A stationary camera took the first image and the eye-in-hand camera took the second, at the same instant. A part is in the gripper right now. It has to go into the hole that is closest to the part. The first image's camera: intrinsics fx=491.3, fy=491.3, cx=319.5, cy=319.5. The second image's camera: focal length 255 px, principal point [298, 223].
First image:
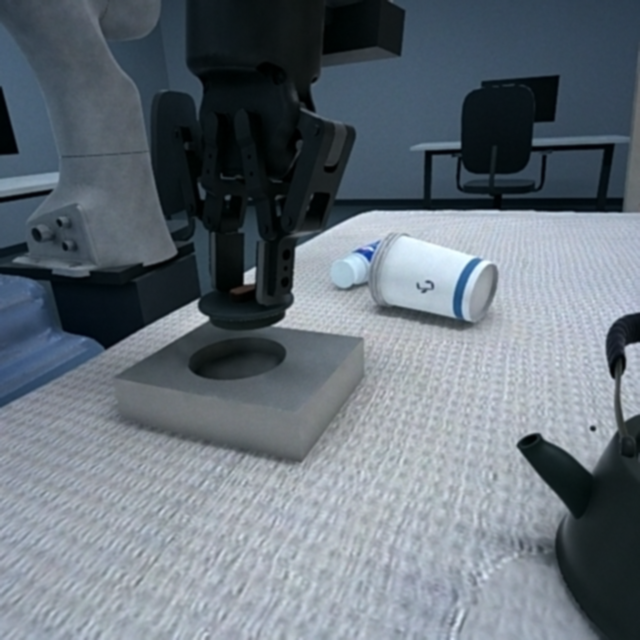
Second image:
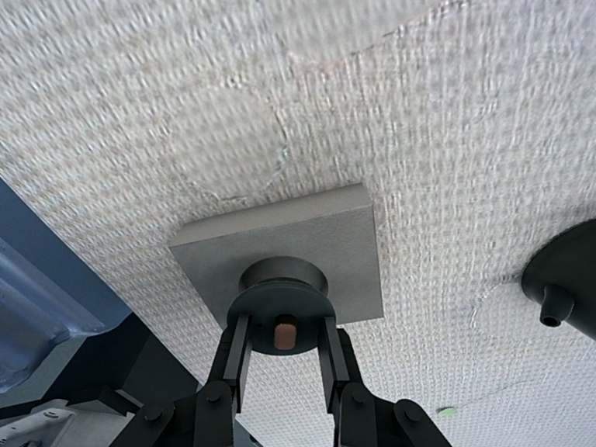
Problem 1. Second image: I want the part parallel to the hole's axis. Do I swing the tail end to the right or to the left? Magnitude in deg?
Left, 1°
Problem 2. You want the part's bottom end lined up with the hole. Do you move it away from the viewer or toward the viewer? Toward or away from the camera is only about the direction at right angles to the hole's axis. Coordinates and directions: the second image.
Away
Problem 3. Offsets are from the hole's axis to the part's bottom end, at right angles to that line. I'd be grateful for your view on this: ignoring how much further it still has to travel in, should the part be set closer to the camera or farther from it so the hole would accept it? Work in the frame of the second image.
farther
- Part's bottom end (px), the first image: [247, 316]
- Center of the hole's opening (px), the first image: [237, 356]
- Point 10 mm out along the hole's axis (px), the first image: [236, 342]
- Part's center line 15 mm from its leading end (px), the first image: [245, 294]
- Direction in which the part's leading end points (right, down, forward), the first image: [0.03, 0.93, 0.36]
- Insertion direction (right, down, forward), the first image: [0.05, 0.93, 0.36]
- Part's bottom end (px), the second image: [282, 306]
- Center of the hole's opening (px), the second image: [283, 290]
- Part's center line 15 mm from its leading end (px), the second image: [281, 328]
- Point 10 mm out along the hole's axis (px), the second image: [283, 302]
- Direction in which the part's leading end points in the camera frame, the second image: [-0.03, -0.53, 0.85]
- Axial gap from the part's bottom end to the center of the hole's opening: 0.024 m
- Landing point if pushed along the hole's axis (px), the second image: [283, 278]
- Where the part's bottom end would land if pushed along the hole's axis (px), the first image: [251, 350]
